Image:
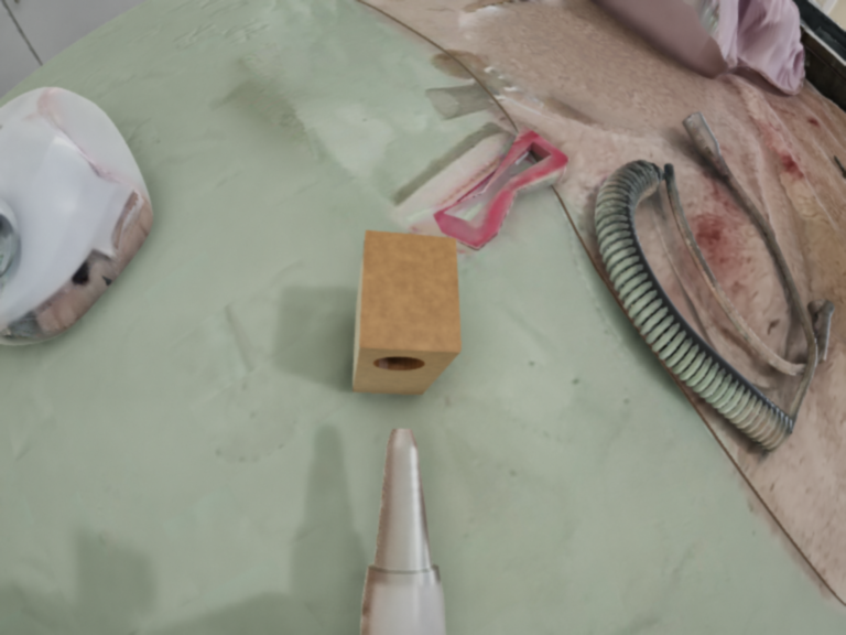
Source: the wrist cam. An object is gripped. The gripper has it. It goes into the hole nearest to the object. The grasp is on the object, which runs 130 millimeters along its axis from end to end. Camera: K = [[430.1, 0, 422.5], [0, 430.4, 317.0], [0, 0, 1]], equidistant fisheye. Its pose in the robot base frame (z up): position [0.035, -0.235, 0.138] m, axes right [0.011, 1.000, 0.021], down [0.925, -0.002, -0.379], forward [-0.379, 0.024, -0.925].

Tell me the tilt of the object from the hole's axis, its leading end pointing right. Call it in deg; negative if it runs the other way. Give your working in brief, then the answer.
Leading end at (401, 429)
30 mm back along its center line: (401, 546)
If it were straight, that would be at (402, 546)
The difference has a component of 0.5 px left
At about 4.08 px/mm, that's 0.5 / 4.08 = 0.1 mm
Its rear end leans asin(0.1 / 30) = 0° that way
Answer: 0
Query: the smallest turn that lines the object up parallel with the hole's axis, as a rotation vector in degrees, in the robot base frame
[0, -1, 0]
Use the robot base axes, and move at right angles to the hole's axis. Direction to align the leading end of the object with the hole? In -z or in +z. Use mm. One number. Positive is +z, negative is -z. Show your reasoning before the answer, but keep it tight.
Move right ≈ -0.7 mm, along [0.00, 1.00, -0.03]
Move away from the camera ≈ -2.8 mm, along [0.00, -0.03, -1.00]
z: -0.7 × -0.03 + -2.8 × -1.0 = 2.8 mm
Answer: 2.8
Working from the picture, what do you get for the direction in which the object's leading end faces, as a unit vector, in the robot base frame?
[-1.00, 0.00, 0.01]
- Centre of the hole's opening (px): (399, 363)
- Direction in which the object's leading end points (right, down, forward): [-0.01, -0.93, 0.37]
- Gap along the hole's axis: 16.6 mm
